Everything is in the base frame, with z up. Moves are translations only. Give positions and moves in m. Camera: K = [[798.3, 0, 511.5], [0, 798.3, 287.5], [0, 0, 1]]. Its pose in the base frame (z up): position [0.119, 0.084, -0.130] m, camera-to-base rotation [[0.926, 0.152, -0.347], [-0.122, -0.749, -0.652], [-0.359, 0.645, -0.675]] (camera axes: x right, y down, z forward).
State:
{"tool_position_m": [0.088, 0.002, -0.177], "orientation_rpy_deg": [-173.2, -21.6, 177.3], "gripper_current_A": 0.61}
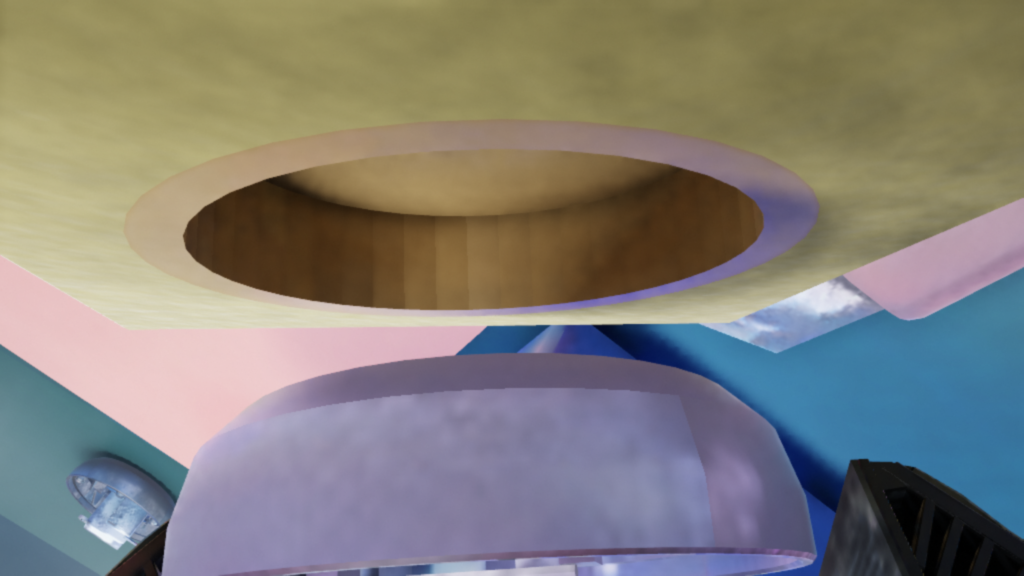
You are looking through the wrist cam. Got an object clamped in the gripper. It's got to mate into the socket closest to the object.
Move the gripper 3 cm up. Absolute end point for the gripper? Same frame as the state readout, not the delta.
[0.088, 0.002, -0.147]
